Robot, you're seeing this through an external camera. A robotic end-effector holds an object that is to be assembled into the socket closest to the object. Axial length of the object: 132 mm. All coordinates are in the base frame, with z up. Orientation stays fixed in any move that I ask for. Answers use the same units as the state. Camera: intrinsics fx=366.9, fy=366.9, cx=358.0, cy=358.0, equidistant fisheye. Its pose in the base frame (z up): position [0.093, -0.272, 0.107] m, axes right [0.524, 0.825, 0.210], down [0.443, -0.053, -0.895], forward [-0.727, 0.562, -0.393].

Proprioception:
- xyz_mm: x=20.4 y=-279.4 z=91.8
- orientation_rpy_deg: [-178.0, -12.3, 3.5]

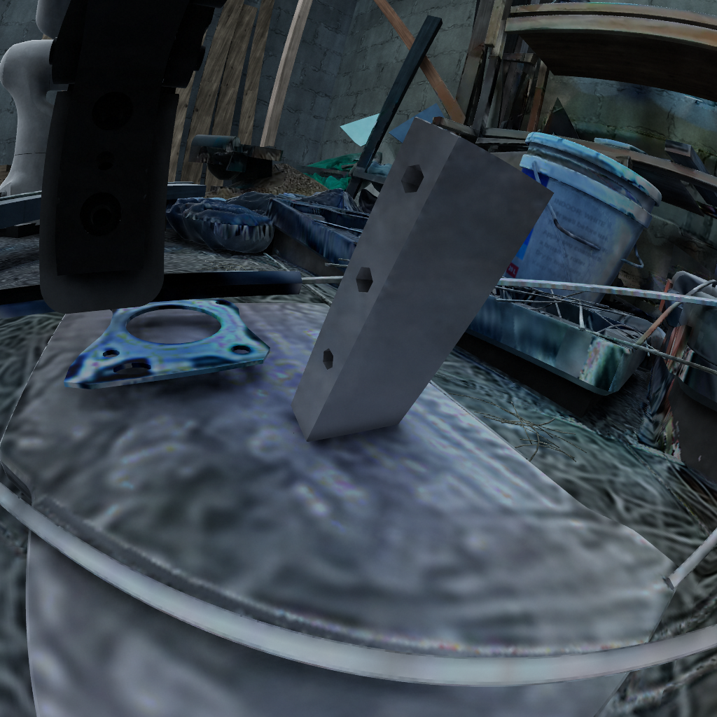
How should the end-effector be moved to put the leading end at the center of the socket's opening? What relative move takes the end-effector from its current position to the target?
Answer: x=0.5 y=18.0 z=1.7
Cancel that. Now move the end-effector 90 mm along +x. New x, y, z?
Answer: x=110.4 y=-279.4 z=91.8
